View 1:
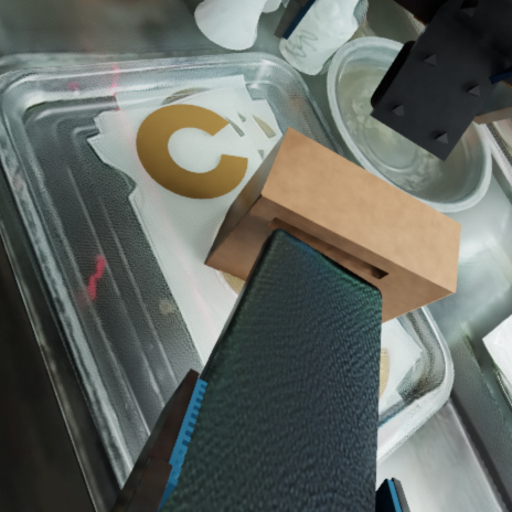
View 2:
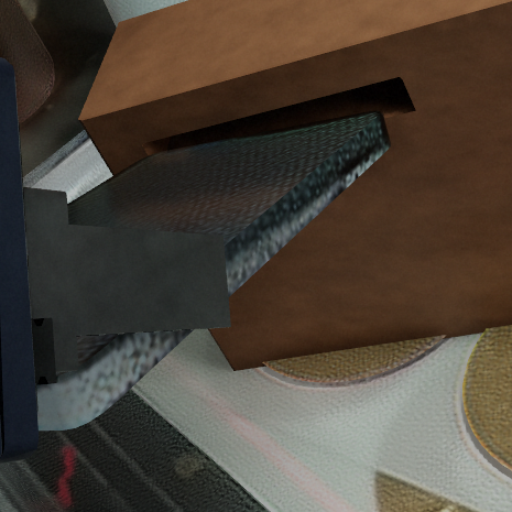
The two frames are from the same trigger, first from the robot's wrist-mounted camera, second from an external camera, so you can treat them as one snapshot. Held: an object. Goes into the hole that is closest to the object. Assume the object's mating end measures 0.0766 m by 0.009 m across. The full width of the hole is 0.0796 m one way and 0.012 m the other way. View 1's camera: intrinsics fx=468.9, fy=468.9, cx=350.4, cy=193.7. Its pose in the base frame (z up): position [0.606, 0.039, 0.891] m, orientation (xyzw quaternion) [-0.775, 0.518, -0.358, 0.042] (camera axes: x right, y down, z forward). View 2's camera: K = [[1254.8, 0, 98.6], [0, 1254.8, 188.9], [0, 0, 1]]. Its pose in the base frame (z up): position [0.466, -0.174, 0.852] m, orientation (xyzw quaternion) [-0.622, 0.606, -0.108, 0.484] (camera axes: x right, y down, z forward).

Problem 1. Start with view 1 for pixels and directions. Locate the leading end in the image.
(327, 262)

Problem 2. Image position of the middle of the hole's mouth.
(330, 250)

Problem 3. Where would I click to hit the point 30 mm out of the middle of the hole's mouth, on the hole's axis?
(317, 295)

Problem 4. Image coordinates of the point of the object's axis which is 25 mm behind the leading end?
(320, 290)

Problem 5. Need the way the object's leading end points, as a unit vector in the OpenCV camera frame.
[0.10, -0.47, 0.88]

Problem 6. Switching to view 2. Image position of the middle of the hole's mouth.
(272, 128)

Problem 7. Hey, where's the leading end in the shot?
(267, 146)

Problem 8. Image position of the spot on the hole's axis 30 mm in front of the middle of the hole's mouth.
(256, 197)

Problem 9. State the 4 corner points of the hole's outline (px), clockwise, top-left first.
(141, 144), (401, 76), (416, 110), (158, 173)

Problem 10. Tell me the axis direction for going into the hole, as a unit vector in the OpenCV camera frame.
[0.24, -0.65, 0.72]

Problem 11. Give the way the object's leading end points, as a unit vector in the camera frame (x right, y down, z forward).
[0.52, -0.32, 0.79]

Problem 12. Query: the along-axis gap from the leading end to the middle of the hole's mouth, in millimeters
8.9

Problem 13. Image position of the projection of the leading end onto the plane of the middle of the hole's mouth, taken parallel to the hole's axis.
(272, 126)

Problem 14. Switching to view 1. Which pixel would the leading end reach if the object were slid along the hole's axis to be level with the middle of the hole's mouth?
(330, 249)

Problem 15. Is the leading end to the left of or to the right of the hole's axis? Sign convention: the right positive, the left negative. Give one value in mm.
+0.3

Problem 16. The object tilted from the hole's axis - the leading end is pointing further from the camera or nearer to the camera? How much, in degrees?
24.9 degrees further

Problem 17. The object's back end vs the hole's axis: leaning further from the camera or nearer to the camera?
Nearer

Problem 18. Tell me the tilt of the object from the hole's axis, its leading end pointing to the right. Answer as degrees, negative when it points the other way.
-1.3

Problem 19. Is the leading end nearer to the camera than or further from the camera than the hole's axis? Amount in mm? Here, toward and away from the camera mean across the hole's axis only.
0.4 mm nearer
